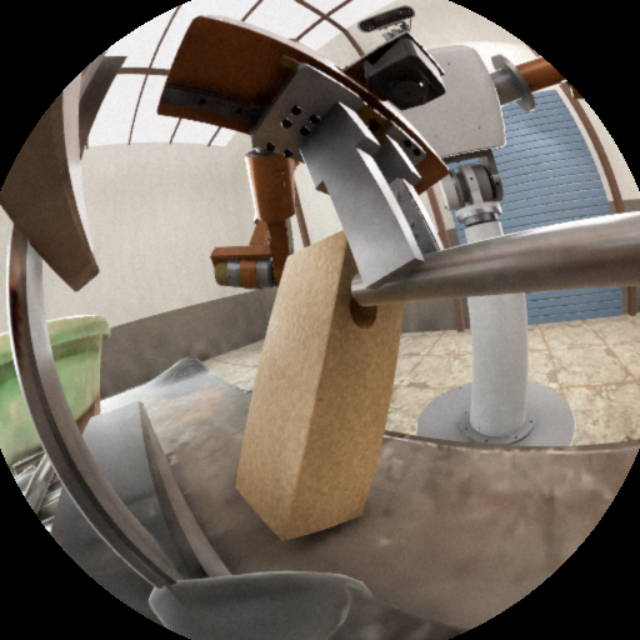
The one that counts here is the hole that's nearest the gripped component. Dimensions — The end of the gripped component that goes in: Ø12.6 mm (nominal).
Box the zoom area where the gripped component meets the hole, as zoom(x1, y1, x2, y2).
zoom(250, 180, 490, 420)
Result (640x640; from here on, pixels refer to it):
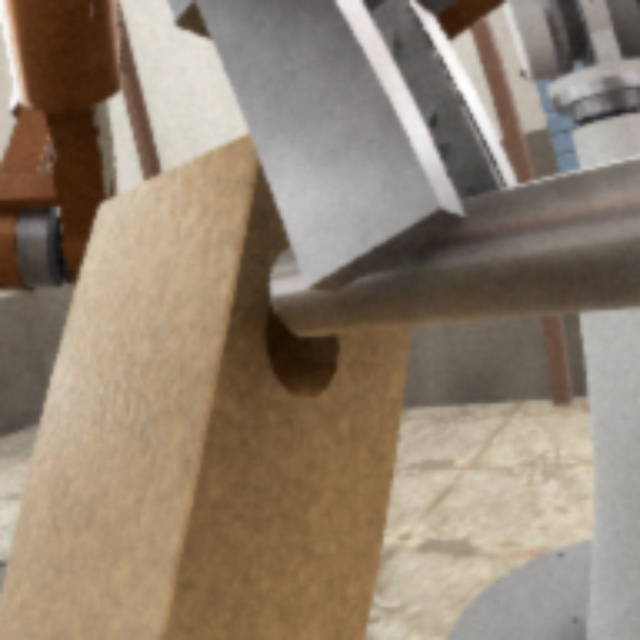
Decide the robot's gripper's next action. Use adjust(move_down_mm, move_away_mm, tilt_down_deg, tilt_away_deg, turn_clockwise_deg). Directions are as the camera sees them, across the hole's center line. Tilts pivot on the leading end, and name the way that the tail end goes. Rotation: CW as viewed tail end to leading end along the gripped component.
adjust(6.1, 3.6, 0, 1, 0)
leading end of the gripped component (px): (292, 293)
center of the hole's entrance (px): (304, 340)
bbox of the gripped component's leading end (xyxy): [262, 249, 319, 337]
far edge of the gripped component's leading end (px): (319, 290)
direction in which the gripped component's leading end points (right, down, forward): [-0.64, 0.06, 0.77]
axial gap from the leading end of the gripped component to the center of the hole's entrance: 2 mm
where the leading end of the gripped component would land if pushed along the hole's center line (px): (279, 296)
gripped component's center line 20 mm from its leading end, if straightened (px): (436, 267)
